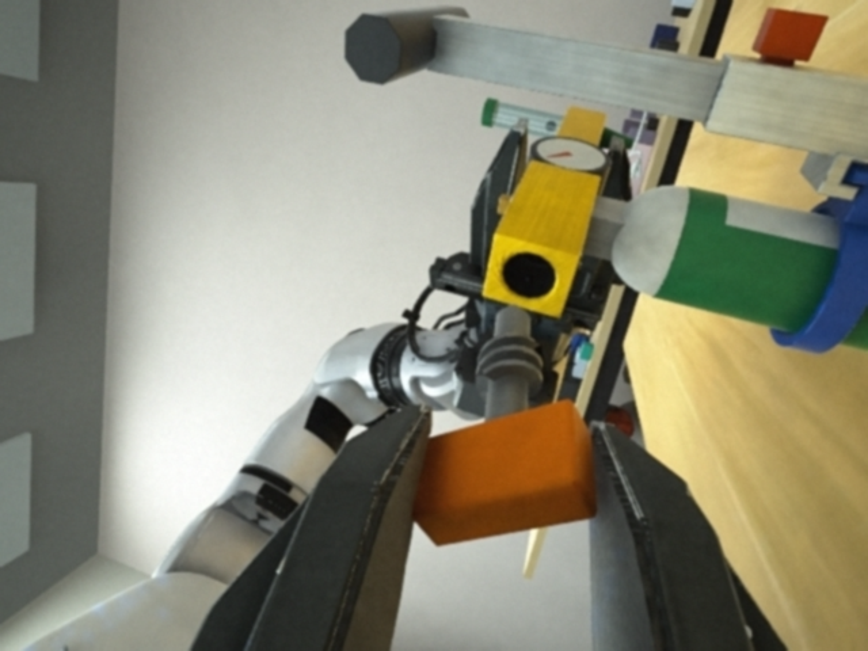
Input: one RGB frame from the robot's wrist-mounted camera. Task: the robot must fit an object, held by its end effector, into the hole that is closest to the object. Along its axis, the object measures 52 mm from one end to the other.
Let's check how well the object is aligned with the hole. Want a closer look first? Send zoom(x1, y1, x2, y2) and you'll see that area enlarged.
zoom(380, 160, 640, 420)
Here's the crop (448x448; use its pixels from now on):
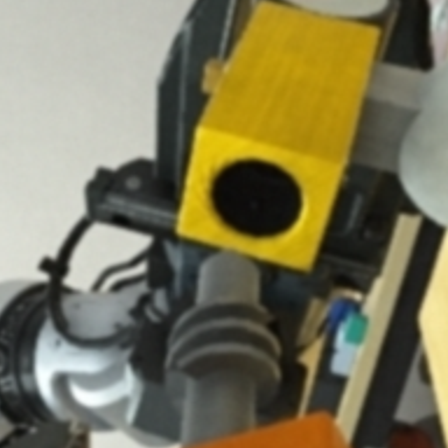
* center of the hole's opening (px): (255, 201)
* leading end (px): (230, 255)
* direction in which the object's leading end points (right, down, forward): [0.16, -0.59, 0.79]
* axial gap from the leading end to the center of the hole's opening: 15.6 mm
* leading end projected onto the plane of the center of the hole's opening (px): (254, 186)
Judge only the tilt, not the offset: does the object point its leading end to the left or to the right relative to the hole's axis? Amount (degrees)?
8° left
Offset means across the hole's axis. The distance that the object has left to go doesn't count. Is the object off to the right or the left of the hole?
It's off to the left.
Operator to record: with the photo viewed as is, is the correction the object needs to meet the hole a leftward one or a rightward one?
Rightward
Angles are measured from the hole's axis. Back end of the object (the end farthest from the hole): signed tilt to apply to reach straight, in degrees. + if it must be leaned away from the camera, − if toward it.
6°
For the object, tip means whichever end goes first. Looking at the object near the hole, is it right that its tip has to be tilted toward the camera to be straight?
Yes
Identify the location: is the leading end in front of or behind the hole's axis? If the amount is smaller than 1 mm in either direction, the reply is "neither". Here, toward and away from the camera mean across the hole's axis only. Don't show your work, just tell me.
in front
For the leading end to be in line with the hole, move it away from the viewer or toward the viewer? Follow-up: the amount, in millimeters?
2.4 mm away
